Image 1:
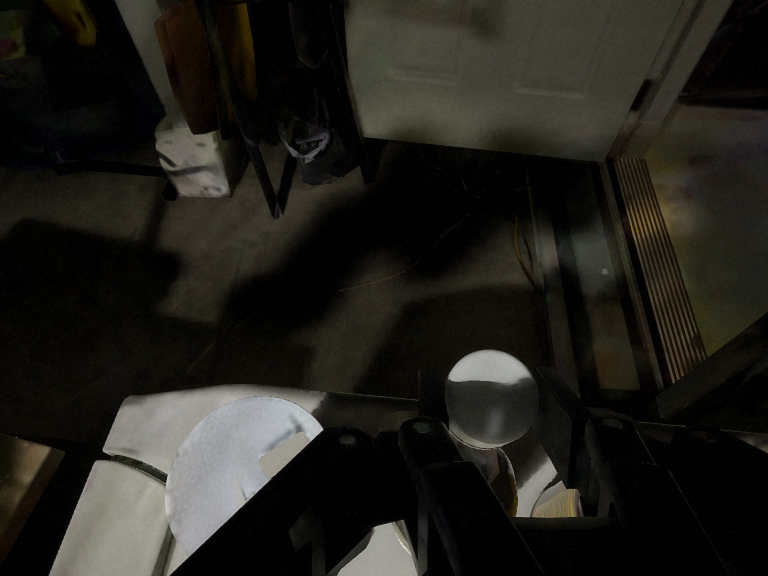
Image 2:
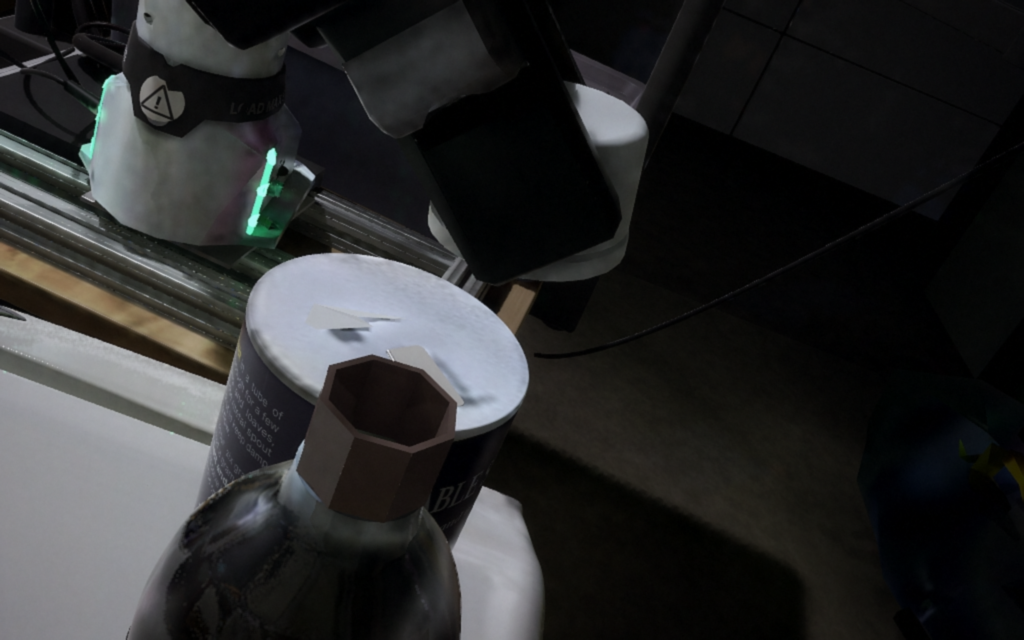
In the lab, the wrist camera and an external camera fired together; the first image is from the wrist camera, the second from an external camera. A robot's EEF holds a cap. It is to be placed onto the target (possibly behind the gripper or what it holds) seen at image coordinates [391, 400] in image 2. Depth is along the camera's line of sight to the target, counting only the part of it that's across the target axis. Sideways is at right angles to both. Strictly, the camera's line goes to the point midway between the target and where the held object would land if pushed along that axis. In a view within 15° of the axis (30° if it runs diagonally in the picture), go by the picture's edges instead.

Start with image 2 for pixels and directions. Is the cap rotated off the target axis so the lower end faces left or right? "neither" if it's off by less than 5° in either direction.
right
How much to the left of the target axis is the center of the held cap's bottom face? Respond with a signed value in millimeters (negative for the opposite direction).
-10.3
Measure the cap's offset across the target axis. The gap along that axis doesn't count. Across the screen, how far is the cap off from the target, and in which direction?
10.3 mm to the right
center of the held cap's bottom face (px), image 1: (482, 403)
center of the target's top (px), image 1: (468, 460)
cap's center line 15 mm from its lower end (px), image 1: (490, 397)
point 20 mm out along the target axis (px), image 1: (475, 447)
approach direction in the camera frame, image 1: [0.01, 0.53, 0.84]
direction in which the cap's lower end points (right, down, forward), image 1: [0.01, 0.35, 0.94]
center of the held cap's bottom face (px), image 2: (526, 232)
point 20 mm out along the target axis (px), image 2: (426, 308)
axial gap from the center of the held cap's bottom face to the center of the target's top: 38.9 mm
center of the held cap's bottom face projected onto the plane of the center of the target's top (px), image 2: (447, 419)
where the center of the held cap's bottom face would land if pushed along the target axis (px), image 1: (467, 434)
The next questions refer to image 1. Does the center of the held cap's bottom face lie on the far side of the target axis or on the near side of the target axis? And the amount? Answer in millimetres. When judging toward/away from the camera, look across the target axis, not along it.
9.1 mm to the far side
